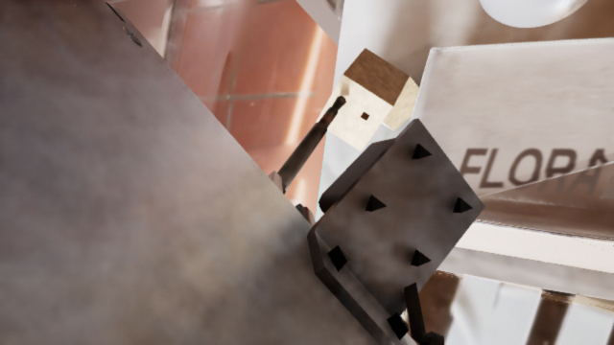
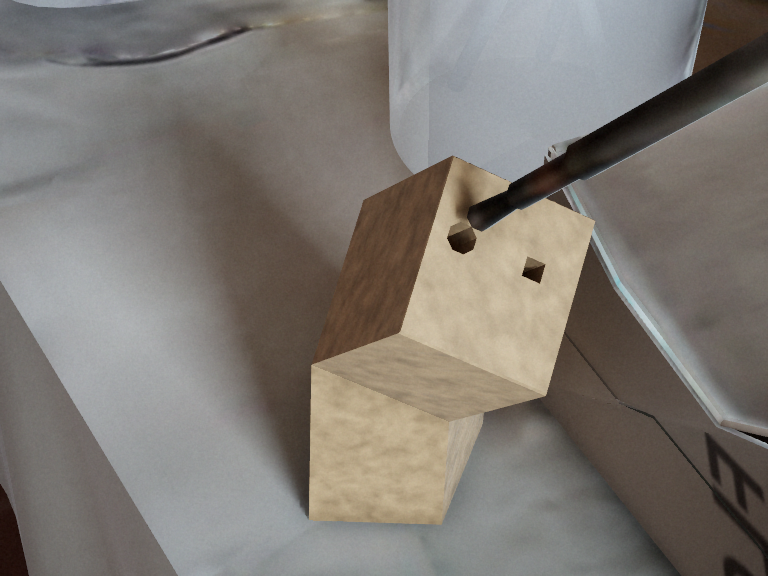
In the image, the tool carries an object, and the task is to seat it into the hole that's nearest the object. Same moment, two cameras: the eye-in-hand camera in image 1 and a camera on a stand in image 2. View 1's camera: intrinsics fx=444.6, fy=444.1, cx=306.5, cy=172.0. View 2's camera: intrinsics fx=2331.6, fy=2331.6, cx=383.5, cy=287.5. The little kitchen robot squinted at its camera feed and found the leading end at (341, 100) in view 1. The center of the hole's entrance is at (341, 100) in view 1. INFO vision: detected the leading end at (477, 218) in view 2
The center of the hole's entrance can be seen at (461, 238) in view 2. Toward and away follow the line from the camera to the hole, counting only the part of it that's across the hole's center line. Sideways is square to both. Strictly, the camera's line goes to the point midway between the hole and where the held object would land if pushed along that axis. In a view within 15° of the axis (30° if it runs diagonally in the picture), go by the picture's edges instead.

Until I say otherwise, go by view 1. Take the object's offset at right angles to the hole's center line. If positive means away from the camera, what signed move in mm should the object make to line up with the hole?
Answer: +3.9 mm
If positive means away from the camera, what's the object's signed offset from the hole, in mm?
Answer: -3.9 mm
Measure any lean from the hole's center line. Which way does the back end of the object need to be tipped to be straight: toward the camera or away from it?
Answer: The back end needs to be tipped away from the camera.
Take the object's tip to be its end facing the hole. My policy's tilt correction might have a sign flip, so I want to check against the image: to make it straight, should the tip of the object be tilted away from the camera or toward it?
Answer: The tip should be tilted toward the camera.
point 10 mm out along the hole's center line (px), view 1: (336, 106)
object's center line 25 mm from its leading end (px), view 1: (330, 114)
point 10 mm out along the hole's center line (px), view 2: (480, 230)
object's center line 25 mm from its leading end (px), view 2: (531, 188)
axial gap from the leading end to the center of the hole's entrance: 5.8 mm
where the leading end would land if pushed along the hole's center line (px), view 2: (466, 223)
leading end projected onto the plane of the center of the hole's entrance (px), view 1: (343, 96)
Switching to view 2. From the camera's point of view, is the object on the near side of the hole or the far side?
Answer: The far side.
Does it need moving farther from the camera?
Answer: No.
